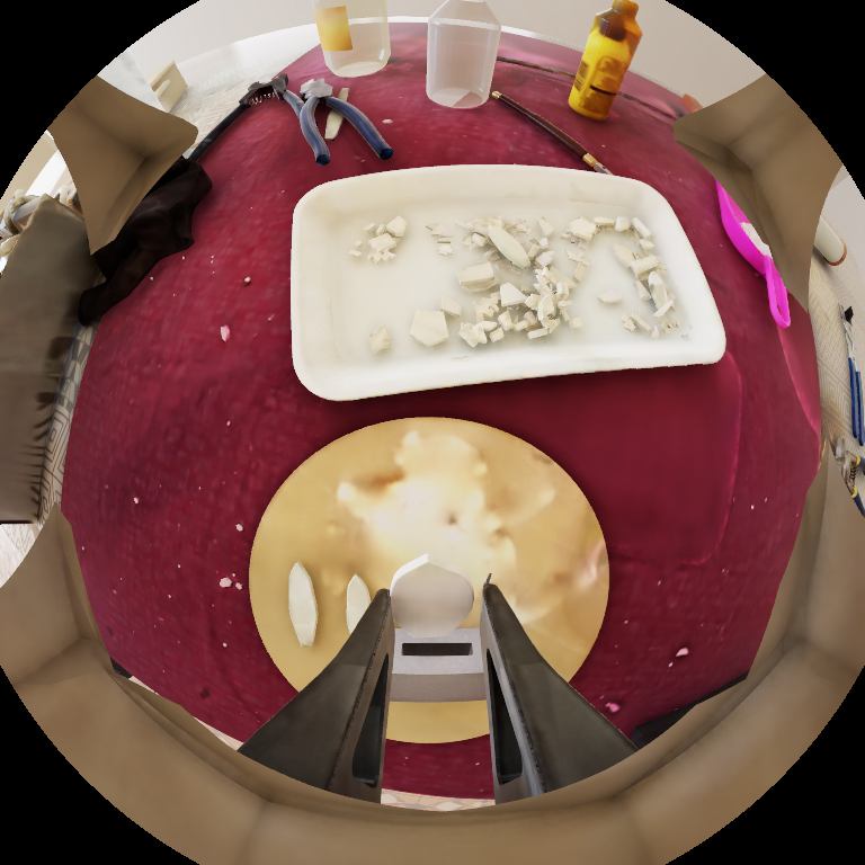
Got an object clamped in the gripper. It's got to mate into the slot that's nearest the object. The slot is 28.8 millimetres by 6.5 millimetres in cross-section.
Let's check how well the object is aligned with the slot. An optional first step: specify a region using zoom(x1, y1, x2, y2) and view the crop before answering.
zoom(320, 540, 490, 710)
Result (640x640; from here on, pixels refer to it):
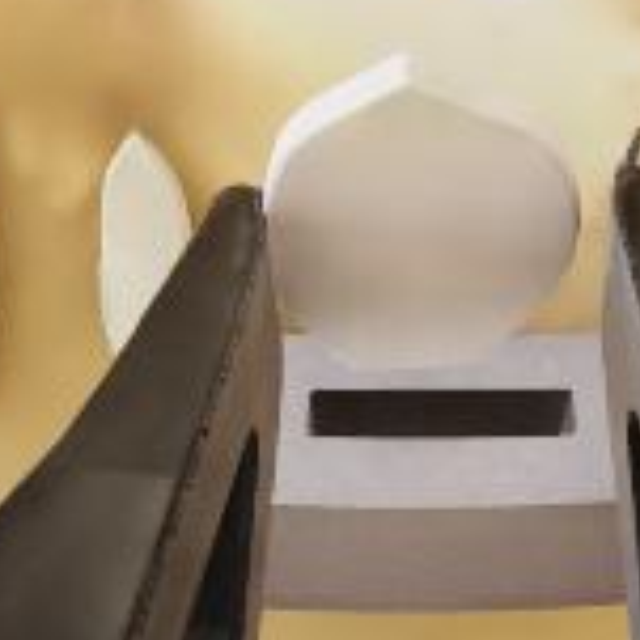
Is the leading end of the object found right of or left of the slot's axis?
Left
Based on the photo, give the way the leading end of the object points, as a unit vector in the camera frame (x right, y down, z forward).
[-0.03, 0.90, 0.43]
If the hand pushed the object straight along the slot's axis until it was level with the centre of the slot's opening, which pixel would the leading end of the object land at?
(404, 451)
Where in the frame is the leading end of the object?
(409, 357)
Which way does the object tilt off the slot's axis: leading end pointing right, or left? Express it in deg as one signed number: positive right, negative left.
0
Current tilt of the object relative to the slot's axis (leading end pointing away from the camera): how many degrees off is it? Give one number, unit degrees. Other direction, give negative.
1
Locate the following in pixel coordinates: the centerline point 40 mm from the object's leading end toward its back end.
(422, 79)
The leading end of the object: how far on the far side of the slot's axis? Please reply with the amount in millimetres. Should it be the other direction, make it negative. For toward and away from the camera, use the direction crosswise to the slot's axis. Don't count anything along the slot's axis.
-5
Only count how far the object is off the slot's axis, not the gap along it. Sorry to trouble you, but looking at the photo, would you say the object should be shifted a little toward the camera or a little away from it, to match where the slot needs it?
away
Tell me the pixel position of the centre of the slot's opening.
(441, 413)
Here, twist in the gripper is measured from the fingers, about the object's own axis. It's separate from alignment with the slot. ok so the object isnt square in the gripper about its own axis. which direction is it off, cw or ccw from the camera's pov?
ccw
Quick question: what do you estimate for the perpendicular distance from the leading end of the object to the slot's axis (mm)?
6 mm
